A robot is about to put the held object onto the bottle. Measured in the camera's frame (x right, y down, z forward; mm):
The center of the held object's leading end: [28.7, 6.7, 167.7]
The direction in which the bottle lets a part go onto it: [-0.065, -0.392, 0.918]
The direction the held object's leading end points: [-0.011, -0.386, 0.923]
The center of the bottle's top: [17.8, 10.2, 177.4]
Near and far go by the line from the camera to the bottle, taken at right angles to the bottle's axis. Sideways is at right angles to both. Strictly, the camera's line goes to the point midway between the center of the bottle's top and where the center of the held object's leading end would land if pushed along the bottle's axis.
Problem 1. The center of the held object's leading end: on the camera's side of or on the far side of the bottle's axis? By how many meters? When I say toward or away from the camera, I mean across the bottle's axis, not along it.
Camera's side, 0.0023 m

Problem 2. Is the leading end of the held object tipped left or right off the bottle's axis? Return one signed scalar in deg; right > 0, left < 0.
2.6

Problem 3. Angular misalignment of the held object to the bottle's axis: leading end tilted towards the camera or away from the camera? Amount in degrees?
Away, 1.7°

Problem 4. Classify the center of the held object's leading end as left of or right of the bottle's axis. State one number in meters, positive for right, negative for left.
0.0124
